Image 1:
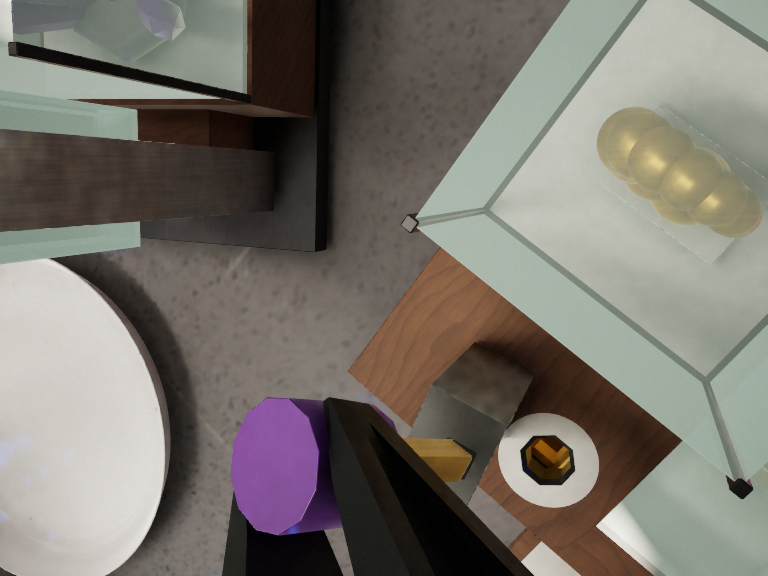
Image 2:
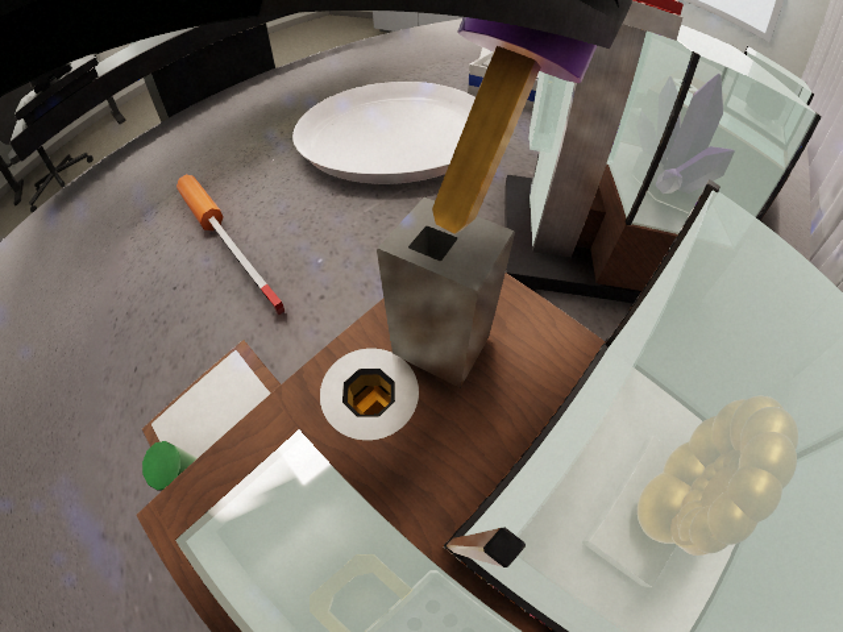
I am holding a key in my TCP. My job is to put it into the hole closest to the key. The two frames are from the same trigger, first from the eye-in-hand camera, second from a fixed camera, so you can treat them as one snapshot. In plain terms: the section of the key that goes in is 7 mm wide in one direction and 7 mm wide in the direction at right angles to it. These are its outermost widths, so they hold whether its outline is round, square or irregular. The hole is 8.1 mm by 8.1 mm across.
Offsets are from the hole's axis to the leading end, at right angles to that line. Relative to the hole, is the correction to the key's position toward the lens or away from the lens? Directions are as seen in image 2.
Away from the lens

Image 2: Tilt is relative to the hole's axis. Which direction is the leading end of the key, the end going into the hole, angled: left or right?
left

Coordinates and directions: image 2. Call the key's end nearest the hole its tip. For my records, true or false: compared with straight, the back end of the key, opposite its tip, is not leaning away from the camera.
False

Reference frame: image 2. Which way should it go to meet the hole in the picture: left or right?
Left

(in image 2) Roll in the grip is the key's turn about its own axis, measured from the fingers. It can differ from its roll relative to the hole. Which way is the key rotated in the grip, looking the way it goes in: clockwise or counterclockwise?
counterclockwise
